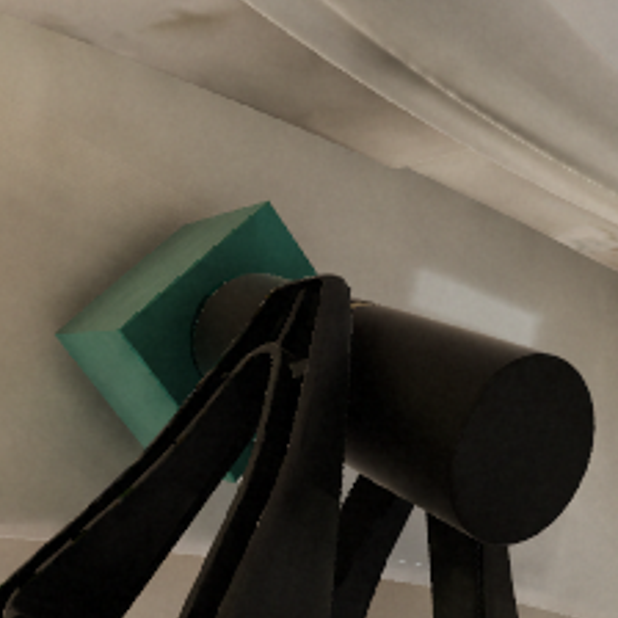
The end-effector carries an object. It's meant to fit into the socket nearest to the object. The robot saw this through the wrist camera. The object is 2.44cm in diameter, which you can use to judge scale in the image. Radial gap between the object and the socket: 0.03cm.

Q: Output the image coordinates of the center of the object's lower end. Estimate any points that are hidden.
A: (252, 337)
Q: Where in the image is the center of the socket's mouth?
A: (248, 340)
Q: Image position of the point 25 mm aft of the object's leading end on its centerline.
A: (321, 365)
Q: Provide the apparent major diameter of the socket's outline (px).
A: 130
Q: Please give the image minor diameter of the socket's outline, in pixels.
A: 114
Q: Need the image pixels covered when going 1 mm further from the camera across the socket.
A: 4.5
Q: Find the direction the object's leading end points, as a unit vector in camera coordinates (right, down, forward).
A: [-0.45, -0.26, 0.85]
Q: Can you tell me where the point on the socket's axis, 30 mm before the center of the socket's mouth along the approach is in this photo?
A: (336, 338)
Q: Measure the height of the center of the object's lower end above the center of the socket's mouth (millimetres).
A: 4.6
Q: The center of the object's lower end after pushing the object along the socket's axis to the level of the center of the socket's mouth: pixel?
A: (240, 337)
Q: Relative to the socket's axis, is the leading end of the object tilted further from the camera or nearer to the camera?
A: Further
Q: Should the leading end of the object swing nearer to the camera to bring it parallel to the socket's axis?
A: Yes
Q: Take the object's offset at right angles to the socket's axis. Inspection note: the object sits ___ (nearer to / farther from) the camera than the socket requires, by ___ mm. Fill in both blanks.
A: Nearer to, 1.7 mm
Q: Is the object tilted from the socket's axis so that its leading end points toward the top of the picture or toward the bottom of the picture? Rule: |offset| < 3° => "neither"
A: Up
